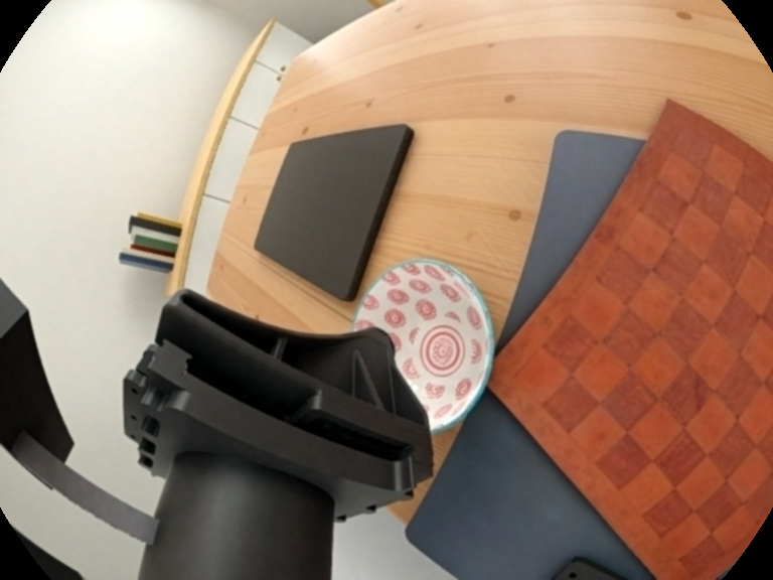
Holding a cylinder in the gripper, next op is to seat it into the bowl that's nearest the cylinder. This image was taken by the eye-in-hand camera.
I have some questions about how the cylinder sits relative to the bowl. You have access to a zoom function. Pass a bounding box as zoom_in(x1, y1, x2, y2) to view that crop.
zoom_in(270, 190, 590, 510)
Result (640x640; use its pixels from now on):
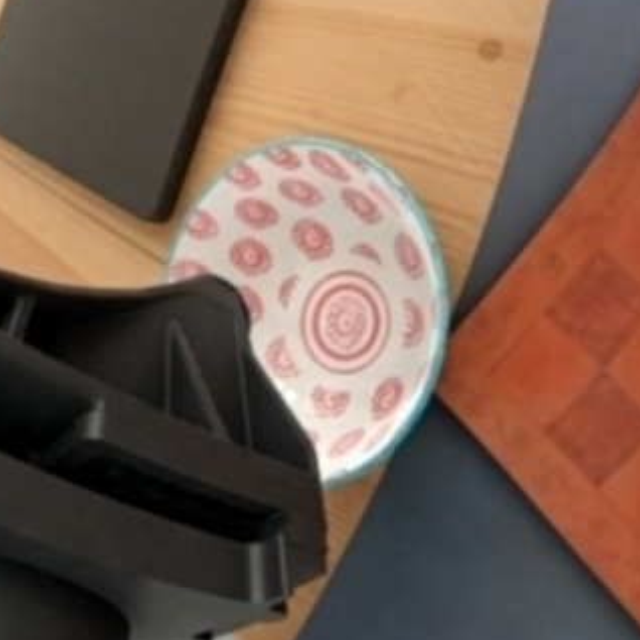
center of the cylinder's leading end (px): (212, 317)
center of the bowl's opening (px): (278, 314)
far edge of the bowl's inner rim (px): (163, 310)
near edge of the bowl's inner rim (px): (438, 315)
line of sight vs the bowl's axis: 37°
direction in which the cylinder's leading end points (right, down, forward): [0.48, -0.09, 0.87]
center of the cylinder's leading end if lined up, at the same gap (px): (231, 312)
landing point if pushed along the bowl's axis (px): (260, 319)

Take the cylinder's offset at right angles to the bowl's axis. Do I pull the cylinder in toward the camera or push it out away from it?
Pull it in toward the camera, 8.0 mm.

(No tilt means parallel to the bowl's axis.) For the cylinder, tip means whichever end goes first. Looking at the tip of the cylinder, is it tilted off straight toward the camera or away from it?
Away

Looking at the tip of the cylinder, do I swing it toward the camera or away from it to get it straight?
Toward

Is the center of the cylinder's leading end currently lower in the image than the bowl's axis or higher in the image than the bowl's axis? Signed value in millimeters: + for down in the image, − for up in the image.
+1.7

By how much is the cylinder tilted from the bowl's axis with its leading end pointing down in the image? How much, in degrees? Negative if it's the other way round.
-15
